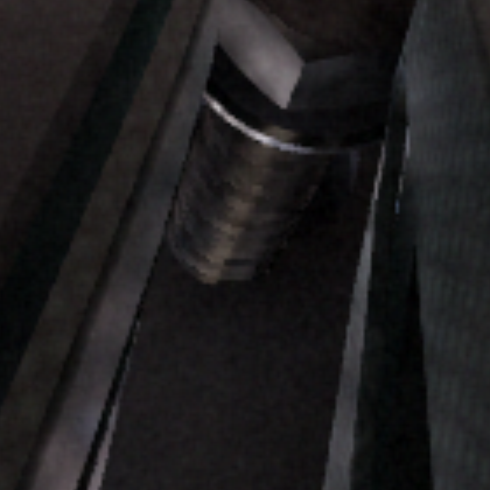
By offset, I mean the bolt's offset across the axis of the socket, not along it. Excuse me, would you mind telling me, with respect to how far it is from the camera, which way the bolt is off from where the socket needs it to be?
Too near the camera

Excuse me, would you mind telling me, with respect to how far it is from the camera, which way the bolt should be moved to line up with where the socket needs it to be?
Farther from the camera

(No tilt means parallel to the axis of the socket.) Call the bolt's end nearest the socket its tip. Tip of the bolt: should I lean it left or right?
Right.

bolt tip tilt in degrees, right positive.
-14

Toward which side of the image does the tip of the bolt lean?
Left

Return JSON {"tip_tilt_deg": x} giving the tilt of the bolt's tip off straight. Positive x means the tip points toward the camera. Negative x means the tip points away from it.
{"tip_tilt_deg": -2}

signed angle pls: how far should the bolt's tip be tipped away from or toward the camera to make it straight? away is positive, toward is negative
-2°

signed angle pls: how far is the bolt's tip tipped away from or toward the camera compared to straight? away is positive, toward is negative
+2°

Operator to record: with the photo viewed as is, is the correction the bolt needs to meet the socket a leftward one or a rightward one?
Rightward

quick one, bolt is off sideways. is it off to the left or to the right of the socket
to the left
